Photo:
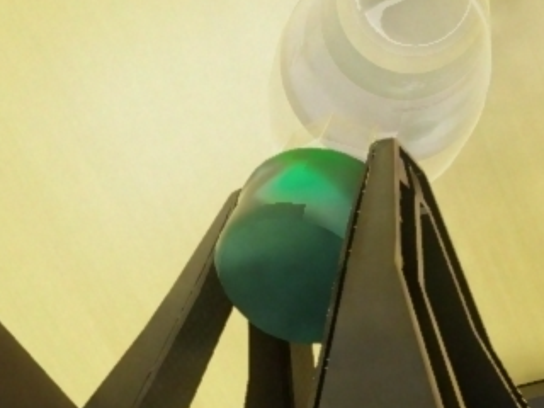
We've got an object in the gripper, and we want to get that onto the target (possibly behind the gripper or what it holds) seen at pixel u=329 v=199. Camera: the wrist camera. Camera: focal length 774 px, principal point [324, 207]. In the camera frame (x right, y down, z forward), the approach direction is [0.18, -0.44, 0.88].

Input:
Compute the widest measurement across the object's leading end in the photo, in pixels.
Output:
171 px
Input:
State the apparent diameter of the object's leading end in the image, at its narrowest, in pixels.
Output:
135 px
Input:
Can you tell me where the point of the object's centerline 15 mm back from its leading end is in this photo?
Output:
[302, 271]
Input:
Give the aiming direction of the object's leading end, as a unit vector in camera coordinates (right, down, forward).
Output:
[0.22, -0.55, 0.80]
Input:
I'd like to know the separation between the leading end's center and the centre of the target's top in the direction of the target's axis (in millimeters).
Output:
5 mm
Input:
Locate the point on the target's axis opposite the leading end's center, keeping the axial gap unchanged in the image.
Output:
[324, 211]
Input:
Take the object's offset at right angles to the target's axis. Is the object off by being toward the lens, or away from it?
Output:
Away from the lens, 2 mm.
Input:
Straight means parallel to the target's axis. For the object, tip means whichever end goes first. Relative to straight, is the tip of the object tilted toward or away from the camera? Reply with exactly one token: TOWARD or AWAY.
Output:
TOWARD
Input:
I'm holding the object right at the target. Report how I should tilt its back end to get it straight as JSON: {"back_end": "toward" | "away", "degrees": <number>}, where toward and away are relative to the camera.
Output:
{"back_end": "toward", "degrees": 8}
